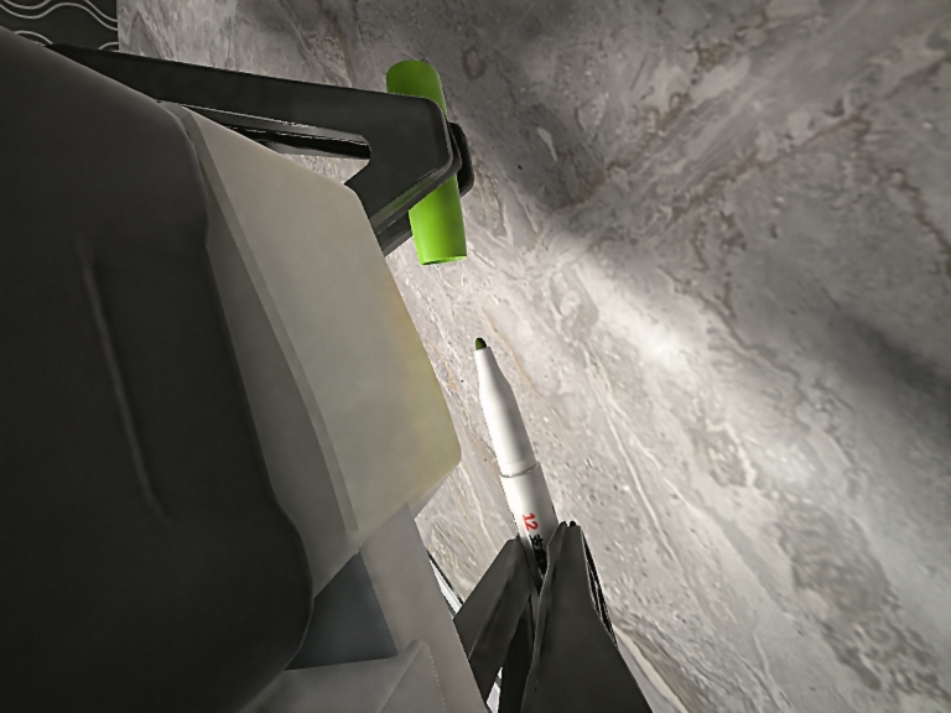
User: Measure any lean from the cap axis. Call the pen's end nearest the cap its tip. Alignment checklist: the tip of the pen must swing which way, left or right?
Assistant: right
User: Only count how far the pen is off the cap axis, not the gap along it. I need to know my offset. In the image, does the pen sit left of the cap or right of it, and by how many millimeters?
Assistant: Right of it, 4.9 mm
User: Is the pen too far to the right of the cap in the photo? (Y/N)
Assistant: Y
